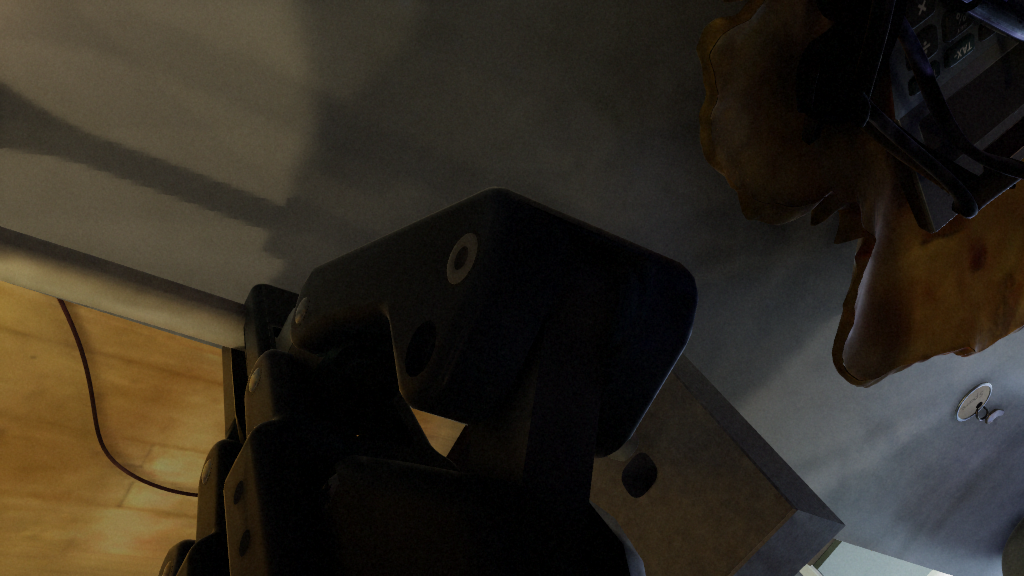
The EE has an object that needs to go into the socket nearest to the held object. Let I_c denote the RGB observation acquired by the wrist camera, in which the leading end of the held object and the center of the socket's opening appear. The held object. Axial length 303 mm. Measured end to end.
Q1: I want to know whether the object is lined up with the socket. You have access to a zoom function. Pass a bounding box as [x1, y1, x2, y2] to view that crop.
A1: [570, 370, 750, 550]
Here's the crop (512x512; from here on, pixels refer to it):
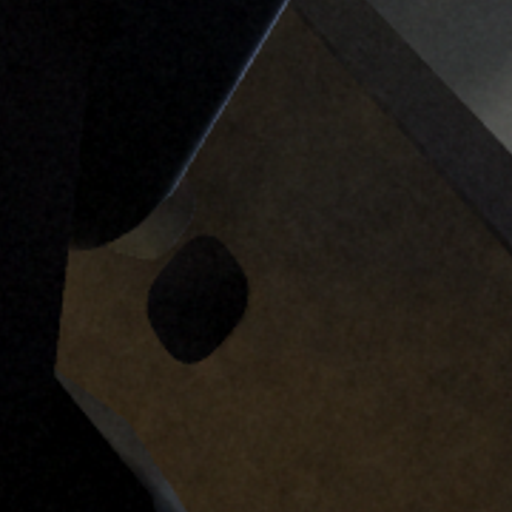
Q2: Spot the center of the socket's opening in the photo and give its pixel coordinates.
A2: (196, 298)
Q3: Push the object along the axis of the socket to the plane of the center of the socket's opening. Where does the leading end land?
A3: (197, 223)
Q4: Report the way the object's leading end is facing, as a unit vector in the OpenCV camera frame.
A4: [0.79, 0.34, 0.51]
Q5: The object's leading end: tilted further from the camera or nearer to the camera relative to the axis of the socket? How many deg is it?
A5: 4.7° nearer
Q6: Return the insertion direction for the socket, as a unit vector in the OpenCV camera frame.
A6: [0.74, 0.35, 0.58]
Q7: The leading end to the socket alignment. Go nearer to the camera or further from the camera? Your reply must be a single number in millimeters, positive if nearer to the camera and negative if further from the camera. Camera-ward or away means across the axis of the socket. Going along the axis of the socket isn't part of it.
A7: 2.7
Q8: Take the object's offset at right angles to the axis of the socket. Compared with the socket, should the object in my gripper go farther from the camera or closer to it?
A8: It should go closer to the camera.
